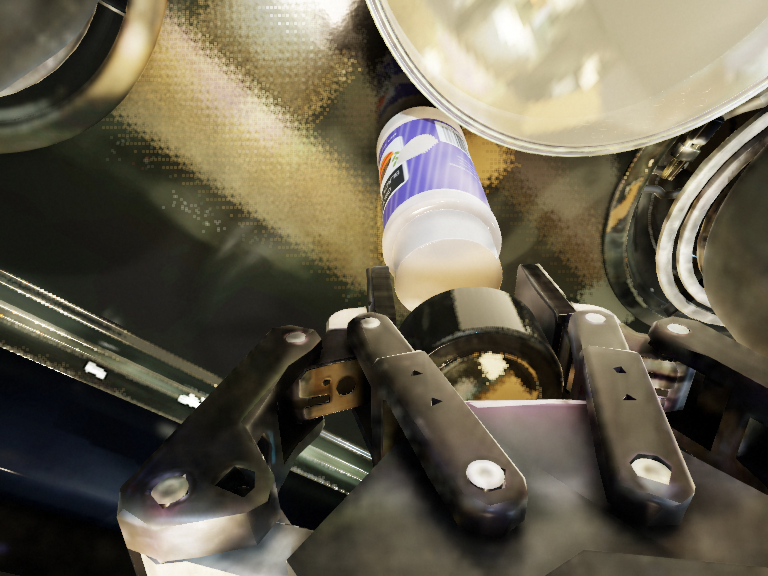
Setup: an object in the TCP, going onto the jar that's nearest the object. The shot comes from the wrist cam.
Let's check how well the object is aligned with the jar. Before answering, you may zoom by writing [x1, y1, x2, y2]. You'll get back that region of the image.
[320, 210, 620, 510]
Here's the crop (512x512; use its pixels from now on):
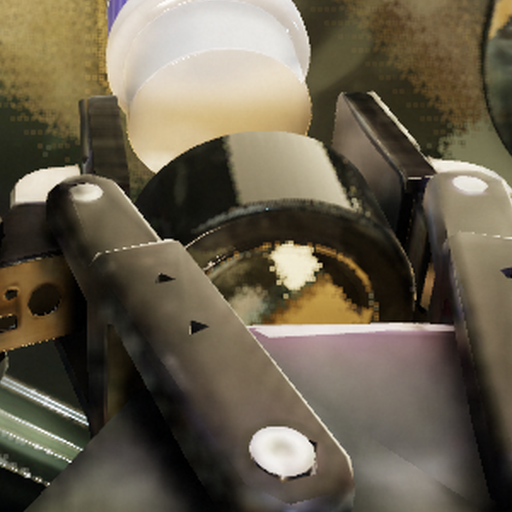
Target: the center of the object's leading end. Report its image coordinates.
(250, 238)
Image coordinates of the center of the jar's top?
(219, 124)
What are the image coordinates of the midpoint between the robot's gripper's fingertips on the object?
(222, 137)
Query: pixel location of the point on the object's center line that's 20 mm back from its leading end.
(274, 318)
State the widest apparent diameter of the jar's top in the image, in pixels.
186 px
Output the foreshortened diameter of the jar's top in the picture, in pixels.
137 px
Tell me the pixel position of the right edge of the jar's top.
(312, 105)
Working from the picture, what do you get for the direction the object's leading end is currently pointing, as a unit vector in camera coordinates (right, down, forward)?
[-0.04, -0.50, 0.86]
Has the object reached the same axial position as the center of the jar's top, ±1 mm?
no
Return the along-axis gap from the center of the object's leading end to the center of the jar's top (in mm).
33.2 mm
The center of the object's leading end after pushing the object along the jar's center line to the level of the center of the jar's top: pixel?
(224, 115)
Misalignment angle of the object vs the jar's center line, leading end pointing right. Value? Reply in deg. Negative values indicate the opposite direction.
-3
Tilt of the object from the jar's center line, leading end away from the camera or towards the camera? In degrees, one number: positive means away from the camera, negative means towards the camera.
11
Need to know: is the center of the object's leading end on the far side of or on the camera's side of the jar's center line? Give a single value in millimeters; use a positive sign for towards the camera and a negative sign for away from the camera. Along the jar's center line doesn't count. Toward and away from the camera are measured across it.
2.2
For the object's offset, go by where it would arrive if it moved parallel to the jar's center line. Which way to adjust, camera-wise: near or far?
Far.
